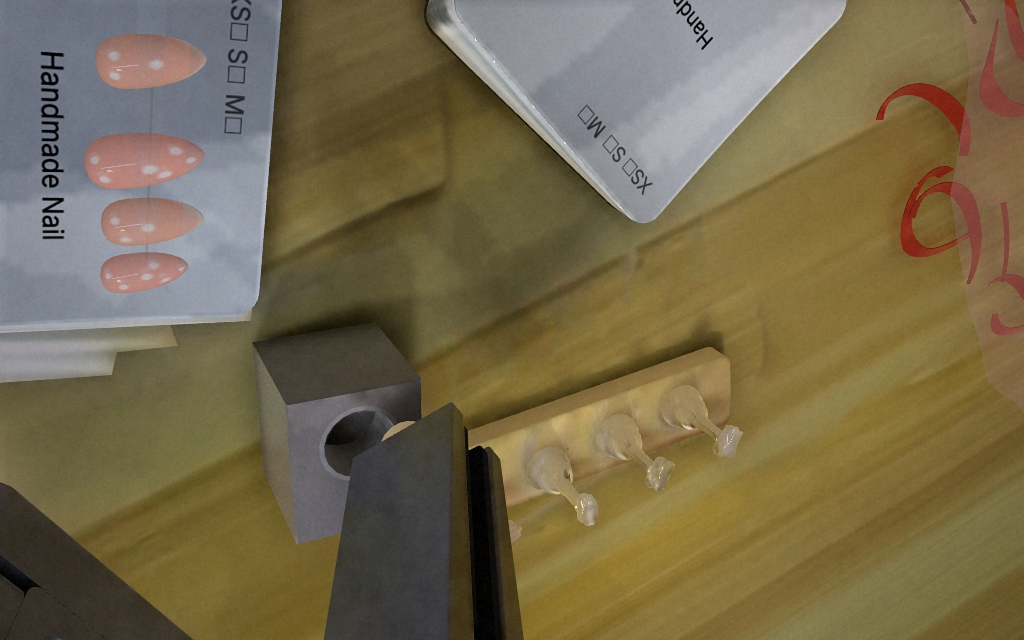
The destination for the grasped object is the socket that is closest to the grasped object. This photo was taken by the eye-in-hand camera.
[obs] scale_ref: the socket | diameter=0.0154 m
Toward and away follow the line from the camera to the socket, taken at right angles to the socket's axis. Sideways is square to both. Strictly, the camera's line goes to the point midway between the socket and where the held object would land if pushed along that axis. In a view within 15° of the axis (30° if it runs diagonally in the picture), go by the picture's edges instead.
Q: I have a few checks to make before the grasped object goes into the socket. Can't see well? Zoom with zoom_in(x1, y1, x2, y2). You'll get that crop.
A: zoom_in(260, 340, 510, 590)
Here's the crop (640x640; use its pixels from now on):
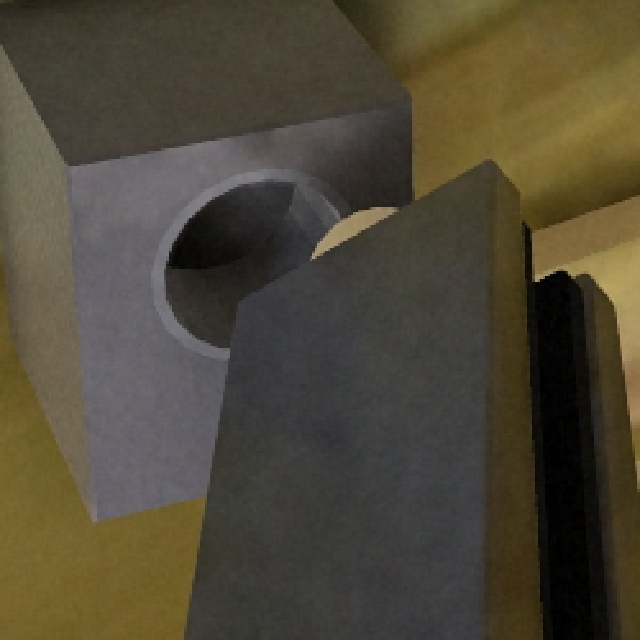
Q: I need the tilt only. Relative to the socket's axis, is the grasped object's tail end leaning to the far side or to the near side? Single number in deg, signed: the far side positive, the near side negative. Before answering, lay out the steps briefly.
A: Leading end at (373, 280)
10 mm back along its center line: (427, 318)
If it were straight, that would be at (418, 343)
The difference has a component of 13.7 px to the near side
At about 10.56 px/mm, that's 13.7 / 10.56 = 1.3 mm
Its tail end leans asin(1.3 / 10) = 7° that way, so its leading end points to the far side
=> -7
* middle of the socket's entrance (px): (257, 265)
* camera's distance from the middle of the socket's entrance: 21.8 cm
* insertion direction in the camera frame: [-0.42, -0.37, 0.83]
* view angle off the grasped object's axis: 30 degrees
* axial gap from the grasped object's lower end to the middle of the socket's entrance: 9.8 mm
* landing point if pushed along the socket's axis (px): (333, 223)
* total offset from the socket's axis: 7.0 mm
